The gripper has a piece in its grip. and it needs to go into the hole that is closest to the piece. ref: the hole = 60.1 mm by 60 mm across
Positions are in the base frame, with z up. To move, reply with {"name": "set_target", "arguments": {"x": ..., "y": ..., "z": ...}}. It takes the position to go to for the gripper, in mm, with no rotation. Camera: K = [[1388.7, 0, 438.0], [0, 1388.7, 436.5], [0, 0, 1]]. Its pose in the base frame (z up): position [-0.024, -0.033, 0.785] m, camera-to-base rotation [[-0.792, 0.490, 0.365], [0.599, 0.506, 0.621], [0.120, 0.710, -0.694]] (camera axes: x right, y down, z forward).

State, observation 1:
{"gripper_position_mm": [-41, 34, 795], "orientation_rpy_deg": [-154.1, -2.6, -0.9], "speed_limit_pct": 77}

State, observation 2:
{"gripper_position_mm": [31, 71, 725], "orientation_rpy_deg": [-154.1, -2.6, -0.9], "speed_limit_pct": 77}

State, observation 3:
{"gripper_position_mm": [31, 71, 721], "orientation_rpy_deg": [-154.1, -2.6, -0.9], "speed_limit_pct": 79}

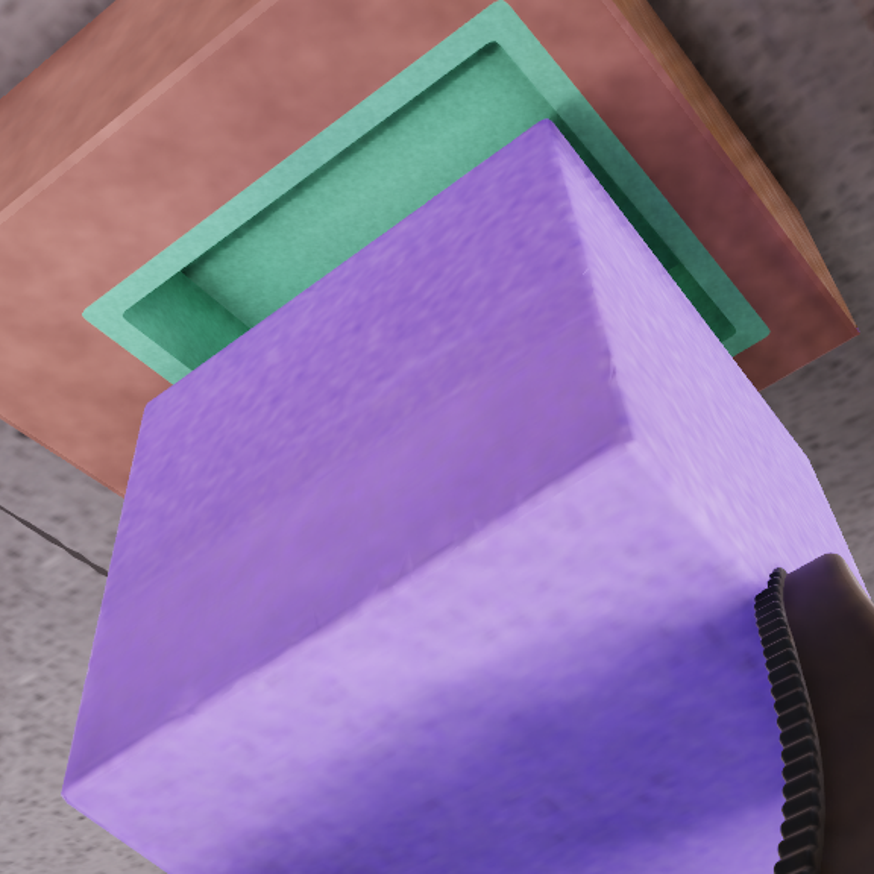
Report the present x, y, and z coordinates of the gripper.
[31, 71, 721]

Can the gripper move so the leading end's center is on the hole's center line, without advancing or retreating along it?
{"name": "set_target", "arguments": {"x": 34, "y": 70, "z": 721}}
